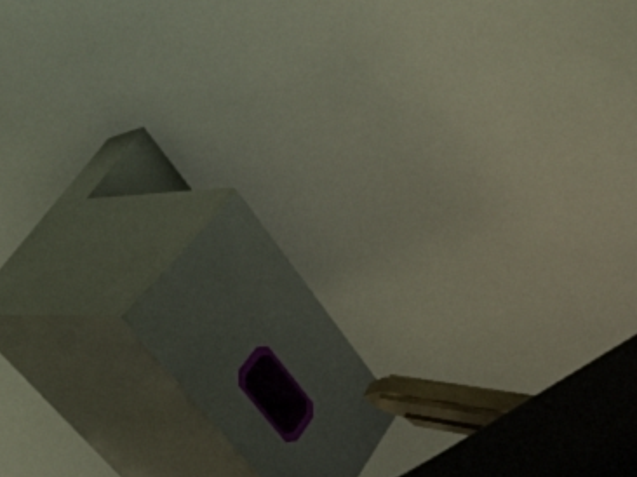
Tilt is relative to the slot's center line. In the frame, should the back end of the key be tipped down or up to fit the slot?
up
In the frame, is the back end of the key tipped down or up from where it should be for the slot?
down
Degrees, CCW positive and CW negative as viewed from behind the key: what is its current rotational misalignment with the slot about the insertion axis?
13°
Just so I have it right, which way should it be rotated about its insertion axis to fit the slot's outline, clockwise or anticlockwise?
Clockwise
